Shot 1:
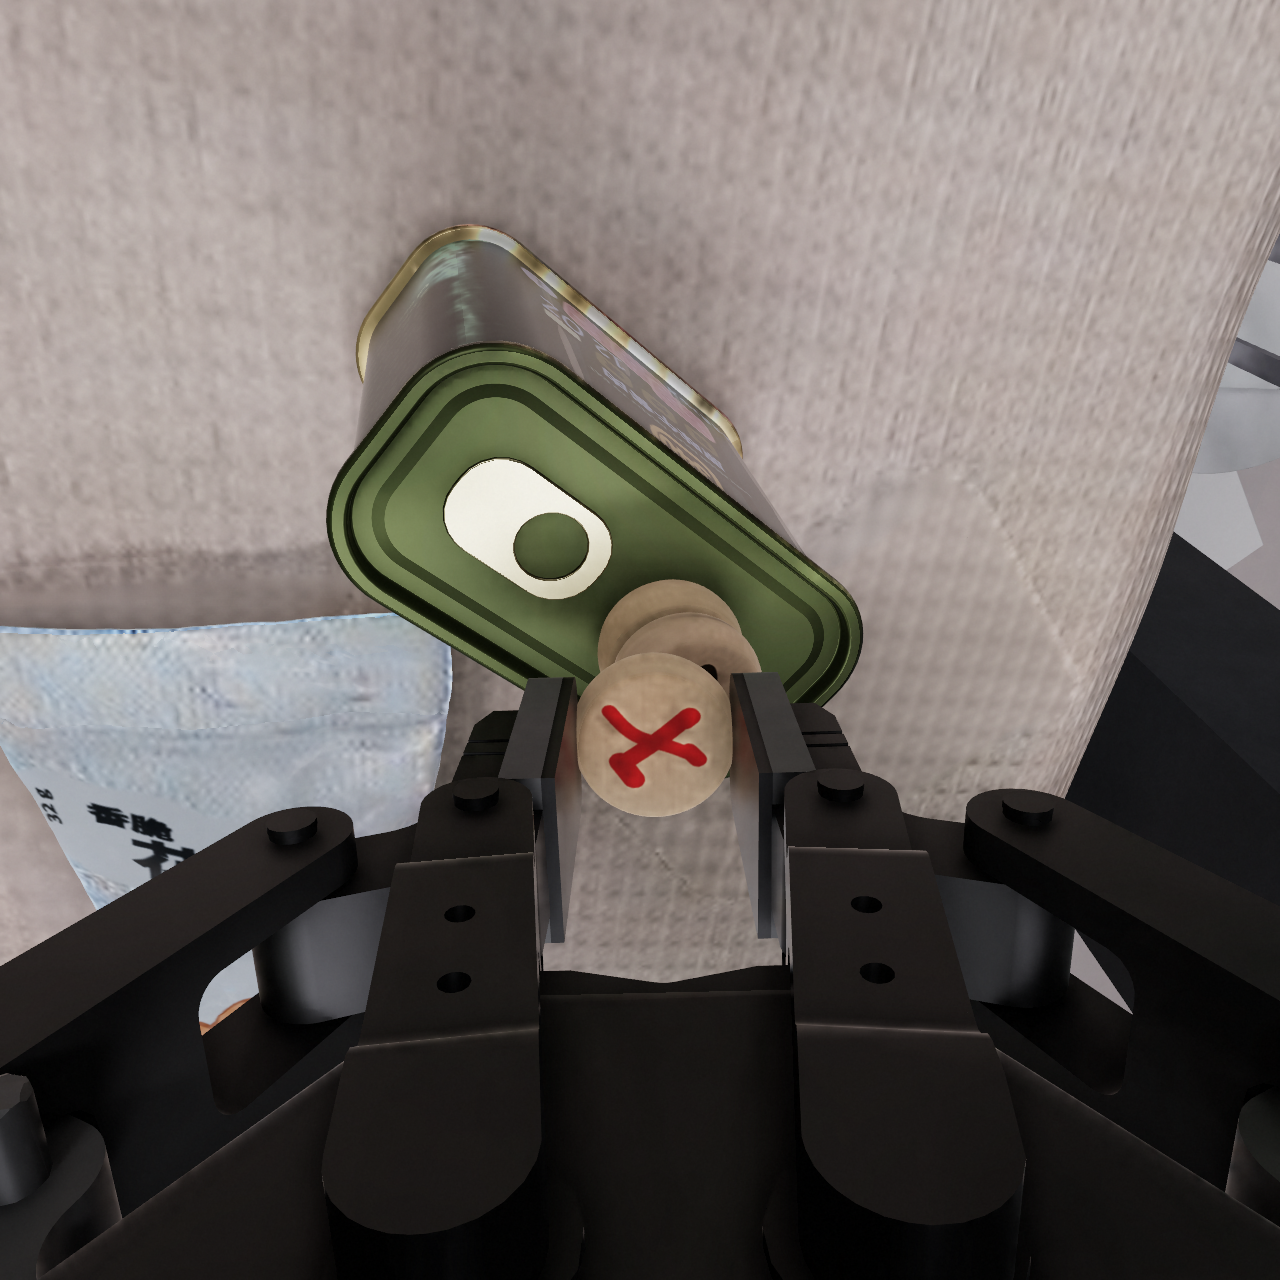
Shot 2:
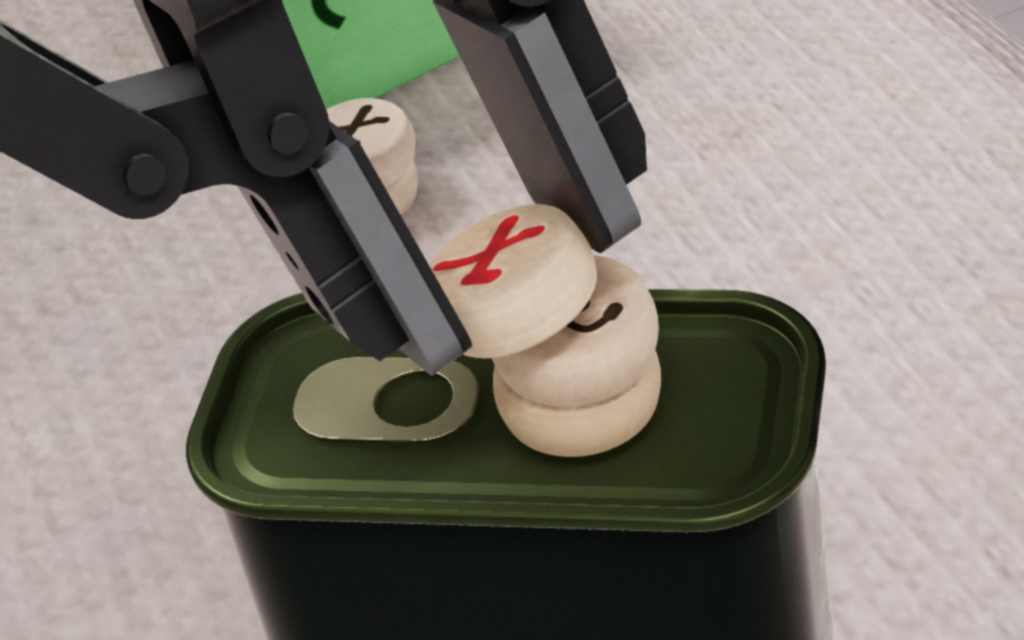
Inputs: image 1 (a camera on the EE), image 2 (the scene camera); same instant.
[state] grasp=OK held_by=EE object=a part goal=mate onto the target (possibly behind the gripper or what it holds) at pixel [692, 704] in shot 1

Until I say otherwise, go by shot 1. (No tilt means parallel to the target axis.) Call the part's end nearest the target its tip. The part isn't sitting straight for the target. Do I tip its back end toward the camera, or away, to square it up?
Away
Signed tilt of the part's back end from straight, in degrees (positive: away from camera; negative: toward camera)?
-17°
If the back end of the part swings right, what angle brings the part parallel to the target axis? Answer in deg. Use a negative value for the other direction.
5
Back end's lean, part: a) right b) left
b
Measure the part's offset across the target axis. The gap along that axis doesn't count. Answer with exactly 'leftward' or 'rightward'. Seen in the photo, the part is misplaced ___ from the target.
leftward
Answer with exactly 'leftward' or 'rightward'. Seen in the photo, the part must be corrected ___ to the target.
rightward
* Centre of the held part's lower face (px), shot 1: (654, 722)
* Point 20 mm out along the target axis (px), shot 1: (722, 784)
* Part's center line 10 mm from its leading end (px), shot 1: (654, 747)
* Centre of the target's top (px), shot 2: (567, 303)
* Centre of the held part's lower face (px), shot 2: (523, 307)
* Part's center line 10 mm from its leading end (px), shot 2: (494, 253)
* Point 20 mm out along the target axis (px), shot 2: (547, 196)
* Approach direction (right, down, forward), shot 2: [0.15, 0.73, 0.66]
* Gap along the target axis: 3 mm
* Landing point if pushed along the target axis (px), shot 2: (527, 325)
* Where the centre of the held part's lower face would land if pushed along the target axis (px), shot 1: (650, 709)
